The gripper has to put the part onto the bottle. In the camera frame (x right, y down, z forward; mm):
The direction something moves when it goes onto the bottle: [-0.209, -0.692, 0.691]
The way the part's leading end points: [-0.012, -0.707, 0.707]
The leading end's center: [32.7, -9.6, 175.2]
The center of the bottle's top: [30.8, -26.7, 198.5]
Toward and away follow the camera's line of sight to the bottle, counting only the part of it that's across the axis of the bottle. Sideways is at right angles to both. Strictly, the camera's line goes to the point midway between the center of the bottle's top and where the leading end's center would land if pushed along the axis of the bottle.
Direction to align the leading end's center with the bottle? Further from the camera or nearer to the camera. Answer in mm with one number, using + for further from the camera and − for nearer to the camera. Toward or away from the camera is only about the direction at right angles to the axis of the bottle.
5.8

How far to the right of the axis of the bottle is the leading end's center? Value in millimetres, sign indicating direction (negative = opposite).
-1.7

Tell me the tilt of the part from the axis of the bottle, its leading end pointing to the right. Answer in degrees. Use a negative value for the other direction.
10

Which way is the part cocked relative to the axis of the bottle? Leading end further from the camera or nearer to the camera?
Further
